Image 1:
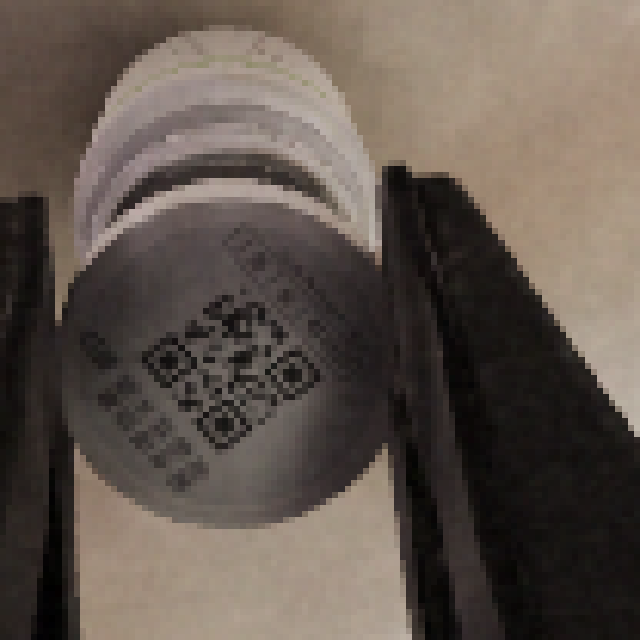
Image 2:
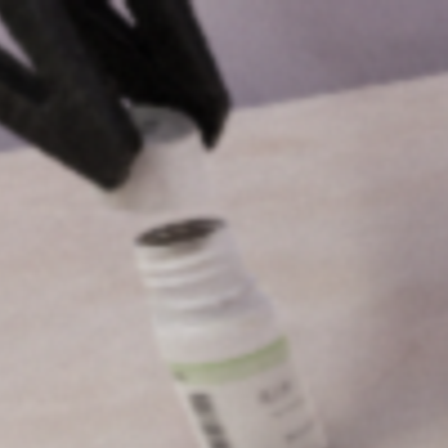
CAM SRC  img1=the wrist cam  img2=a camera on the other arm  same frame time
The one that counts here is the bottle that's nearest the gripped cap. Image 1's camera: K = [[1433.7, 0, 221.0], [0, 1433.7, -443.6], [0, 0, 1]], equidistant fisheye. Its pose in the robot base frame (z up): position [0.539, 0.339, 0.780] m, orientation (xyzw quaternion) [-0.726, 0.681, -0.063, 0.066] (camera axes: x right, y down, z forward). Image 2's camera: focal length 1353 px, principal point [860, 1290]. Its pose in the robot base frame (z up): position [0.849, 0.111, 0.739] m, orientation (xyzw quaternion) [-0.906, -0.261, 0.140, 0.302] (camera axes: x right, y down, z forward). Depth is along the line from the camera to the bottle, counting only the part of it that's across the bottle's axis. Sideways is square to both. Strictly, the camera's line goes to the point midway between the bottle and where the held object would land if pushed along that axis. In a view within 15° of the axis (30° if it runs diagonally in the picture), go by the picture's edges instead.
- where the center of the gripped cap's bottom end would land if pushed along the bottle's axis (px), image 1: [229, 308]
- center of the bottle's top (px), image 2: [180, 232]
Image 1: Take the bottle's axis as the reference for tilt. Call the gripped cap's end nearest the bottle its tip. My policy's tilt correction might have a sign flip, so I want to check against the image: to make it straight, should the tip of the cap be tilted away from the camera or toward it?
The tip should be tilted toward the camera.
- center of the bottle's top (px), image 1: [228, 275]
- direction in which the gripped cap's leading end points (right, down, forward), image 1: [0.00, 0.36, 0.93]
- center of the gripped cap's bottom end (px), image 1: [230, 340]
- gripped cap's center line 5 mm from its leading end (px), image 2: [145, 162]
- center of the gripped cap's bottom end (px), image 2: [154, 190]
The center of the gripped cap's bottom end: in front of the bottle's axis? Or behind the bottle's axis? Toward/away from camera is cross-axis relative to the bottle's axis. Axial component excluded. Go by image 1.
behind
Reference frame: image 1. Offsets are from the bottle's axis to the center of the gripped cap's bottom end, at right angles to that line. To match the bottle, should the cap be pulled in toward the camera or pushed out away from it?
Pulled in
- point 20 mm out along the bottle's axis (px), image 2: [134, 118]
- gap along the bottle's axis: 7.5 mm
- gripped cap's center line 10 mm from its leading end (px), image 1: [230, 364]
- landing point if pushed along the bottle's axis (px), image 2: [170, 231]
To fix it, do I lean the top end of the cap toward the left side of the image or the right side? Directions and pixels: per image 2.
Left side
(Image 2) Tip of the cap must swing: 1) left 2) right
2
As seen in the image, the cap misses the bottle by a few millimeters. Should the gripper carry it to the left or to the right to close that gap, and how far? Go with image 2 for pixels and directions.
To the right, 1.9 mm
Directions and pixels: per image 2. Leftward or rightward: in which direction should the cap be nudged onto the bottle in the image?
Rightward
